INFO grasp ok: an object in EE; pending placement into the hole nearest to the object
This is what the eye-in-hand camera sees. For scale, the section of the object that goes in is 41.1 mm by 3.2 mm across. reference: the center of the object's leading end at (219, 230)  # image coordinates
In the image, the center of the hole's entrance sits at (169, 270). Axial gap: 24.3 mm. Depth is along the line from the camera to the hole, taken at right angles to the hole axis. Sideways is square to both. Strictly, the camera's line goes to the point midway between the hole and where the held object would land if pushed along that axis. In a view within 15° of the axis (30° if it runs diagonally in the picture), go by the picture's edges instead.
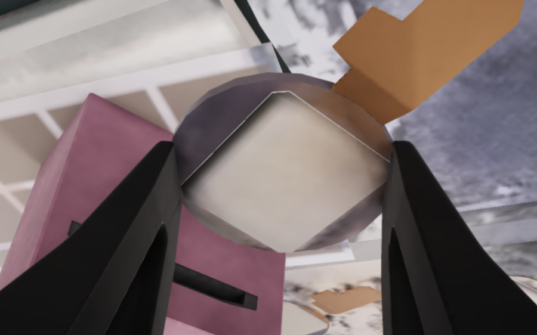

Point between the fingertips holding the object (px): (281, 163)
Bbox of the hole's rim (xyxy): [85, 228, 243, 304]
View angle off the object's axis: 47 deg
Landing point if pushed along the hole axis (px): (163, 275)
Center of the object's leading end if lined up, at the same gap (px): (224, 225)
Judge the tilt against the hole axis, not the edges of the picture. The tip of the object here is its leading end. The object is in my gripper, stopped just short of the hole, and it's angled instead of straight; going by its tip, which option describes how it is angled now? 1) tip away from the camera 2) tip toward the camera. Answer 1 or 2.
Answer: 2
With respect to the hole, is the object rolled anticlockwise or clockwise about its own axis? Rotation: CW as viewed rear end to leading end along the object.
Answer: Clockwise
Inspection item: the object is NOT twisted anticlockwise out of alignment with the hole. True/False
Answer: True
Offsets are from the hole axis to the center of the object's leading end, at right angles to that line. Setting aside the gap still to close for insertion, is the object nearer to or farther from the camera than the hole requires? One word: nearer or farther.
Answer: nearer
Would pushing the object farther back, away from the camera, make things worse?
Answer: No
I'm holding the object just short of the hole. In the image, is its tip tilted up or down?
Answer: Down
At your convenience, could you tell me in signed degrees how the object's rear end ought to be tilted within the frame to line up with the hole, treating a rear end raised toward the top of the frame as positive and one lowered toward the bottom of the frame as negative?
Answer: -3°
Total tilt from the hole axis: 5 deg
